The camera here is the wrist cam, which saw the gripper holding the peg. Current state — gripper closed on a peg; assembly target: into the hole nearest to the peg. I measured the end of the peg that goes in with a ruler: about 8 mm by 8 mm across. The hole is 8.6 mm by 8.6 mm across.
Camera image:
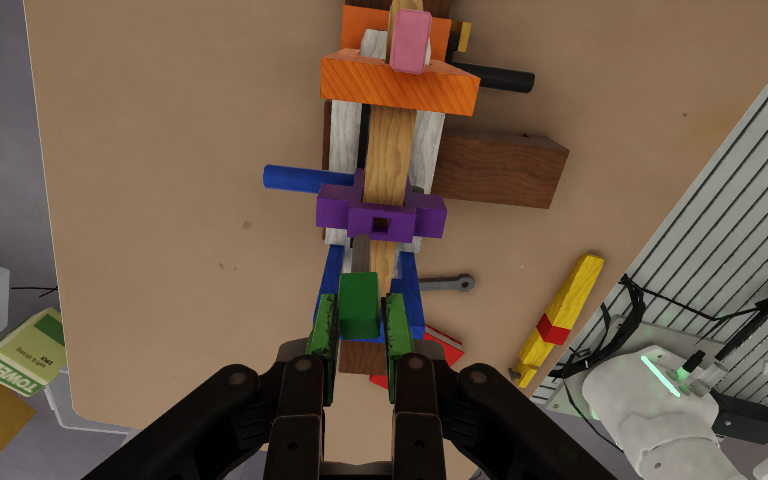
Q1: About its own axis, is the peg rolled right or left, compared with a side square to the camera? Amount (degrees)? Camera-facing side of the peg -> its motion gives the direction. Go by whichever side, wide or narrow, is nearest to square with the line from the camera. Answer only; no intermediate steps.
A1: 8° left
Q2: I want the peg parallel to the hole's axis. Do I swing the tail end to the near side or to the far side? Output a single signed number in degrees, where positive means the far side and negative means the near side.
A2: -15
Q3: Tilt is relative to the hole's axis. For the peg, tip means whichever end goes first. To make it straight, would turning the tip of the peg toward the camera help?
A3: No
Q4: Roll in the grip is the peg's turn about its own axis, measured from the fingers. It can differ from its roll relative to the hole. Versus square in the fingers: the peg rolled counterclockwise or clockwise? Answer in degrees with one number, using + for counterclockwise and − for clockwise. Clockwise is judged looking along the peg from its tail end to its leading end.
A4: +7
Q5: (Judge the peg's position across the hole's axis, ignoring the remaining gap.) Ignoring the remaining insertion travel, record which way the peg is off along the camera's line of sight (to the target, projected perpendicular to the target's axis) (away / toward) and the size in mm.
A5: Toward, 2.7 mm
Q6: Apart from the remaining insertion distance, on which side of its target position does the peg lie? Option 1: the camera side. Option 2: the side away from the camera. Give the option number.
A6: 1
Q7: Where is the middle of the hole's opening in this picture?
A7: [381, 225]
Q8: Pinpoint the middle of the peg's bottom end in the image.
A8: [362, 237]
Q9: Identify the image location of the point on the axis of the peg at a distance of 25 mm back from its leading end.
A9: [360, 276]
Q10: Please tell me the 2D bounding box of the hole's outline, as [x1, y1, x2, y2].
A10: [371, 217, 390, 234]
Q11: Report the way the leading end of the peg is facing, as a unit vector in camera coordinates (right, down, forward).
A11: [-0.01, -0.70, 0.72]
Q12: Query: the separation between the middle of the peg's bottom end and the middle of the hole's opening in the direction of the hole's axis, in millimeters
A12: 18.8
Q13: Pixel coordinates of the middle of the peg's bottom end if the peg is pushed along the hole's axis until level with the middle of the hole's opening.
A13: [364, 220]
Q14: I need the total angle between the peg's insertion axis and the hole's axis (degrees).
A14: 15
